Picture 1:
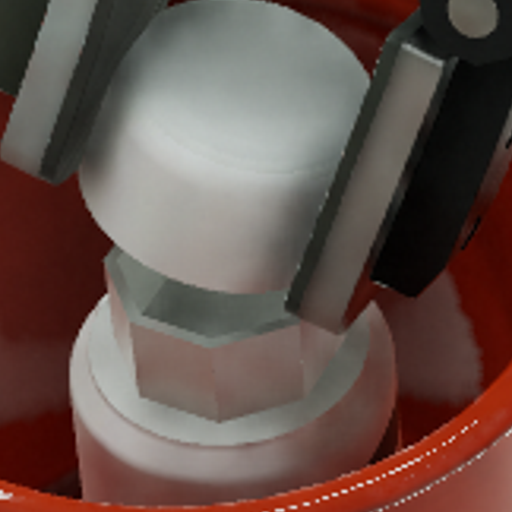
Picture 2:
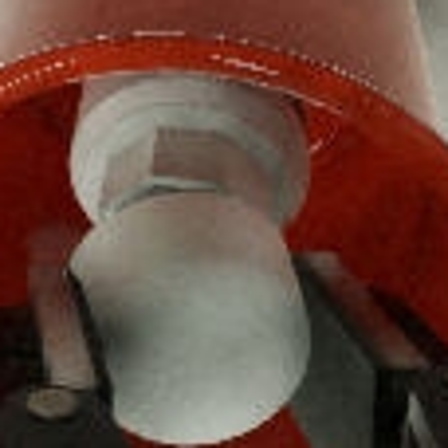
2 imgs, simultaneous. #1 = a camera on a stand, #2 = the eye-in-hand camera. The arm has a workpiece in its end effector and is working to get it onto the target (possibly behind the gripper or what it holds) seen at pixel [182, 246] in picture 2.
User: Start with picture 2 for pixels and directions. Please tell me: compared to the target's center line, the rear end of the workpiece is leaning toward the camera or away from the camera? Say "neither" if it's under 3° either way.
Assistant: toward

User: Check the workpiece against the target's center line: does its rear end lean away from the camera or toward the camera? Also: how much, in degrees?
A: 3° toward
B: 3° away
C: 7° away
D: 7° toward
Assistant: D

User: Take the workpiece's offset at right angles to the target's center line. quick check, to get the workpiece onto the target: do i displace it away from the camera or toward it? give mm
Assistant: away from the camera, 1.6 mm

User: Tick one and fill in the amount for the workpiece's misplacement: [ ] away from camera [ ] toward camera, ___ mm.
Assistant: Toward camera, 1.6 mm

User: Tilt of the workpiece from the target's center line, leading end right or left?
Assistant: left

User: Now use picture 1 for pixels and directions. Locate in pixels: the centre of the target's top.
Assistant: [223, 262]

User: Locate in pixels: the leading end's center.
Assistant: [221, 184]

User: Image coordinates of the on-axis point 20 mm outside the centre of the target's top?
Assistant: [209, 134]

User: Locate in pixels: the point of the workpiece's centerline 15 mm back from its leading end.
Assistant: [249, 89]

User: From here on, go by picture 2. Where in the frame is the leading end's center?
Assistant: [177, 289]

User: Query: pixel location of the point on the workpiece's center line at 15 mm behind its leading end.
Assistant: [199, 361]

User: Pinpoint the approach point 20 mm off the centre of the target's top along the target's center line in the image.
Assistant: [172, 345]

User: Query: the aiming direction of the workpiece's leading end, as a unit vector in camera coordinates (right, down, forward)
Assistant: [-0.06, -0.46, 0.88]

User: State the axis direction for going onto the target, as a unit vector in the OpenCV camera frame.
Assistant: [0.19, -0.56, 0.81]

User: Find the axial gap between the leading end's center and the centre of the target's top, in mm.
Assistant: 10.8 mm

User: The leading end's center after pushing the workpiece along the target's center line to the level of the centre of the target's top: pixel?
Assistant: [181, 237]

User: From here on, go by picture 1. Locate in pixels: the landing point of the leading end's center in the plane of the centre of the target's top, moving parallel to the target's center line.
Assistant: [228, 253]
